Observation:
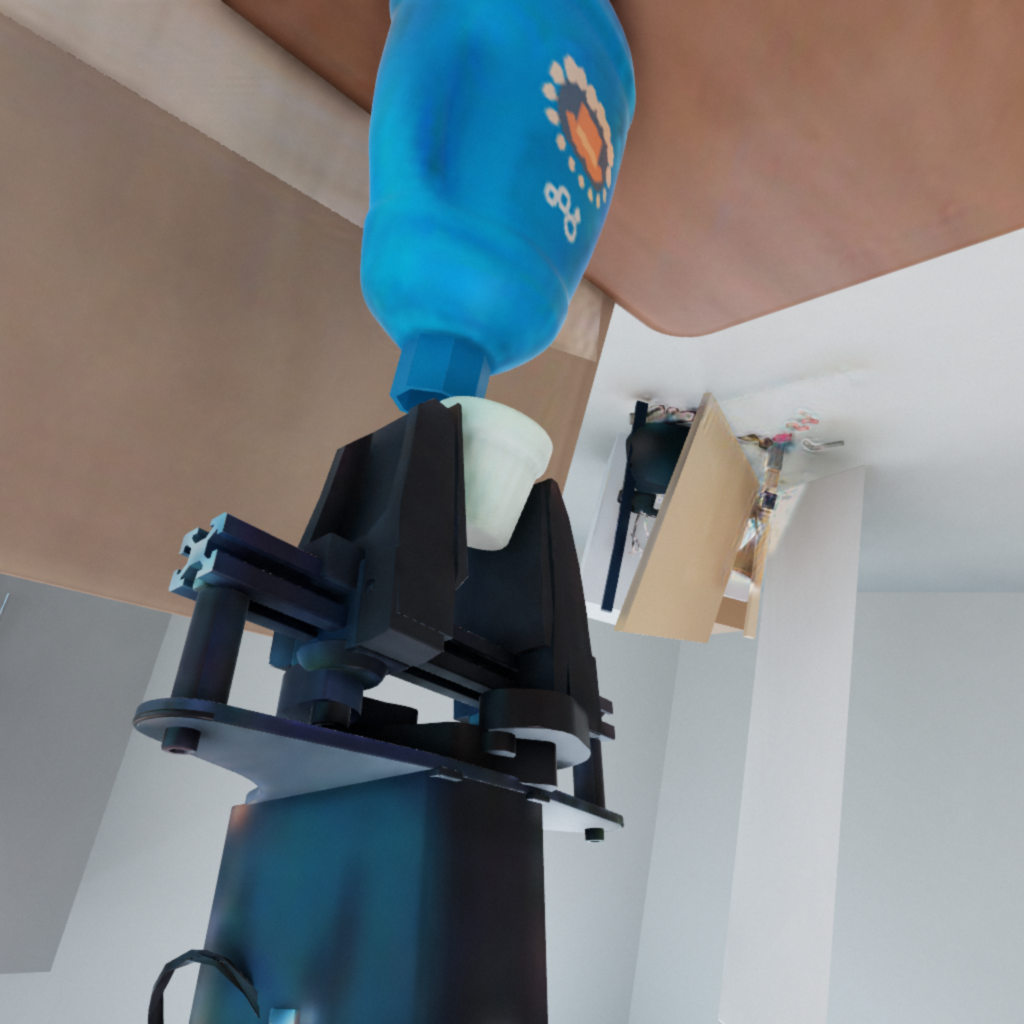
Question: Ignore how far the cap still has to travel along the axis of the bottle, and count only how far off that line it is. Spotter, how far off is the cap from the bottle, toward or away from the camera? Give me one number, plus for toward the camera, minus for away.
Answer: +12 mm

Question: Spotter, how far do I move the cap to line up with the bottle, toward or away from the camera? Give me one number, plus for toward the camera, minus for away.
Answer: -12 mm

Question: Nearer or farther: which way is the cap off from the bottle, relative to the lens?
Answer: Nearer

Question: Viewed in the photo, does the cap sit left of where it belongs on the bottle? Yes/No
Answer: No

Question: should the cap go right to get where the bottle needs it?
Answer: no

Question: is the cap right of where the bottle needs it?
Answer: yes

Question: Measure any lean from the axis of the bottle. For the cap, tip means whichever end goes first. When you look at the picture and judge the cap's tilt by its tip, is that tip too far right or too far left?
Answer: The tip is too far right.
